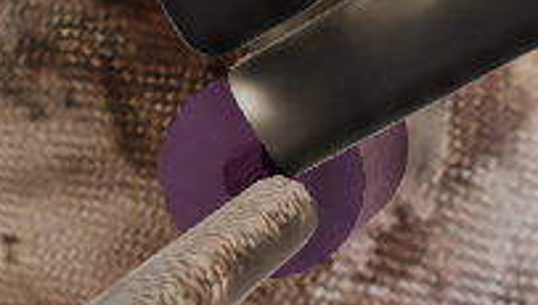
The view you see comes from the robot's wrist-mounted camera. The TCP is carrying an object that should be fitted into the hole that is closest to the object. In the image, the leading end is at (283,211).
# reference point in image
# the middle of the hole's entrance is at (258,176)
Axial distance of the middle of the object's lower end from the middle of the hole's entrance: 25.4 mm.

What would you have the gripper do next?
Tilt the object's back end 3 degrees toward the top of the picture, pivoting on its leading end. Shift the object 11 mm to the left and 1 mm toward the top of the picture. Then slide it straight in.
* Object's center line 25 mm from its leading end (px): (234,250)
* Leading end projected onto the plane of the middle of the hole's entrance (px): (320,184)
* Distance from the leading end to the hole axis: 11 mm
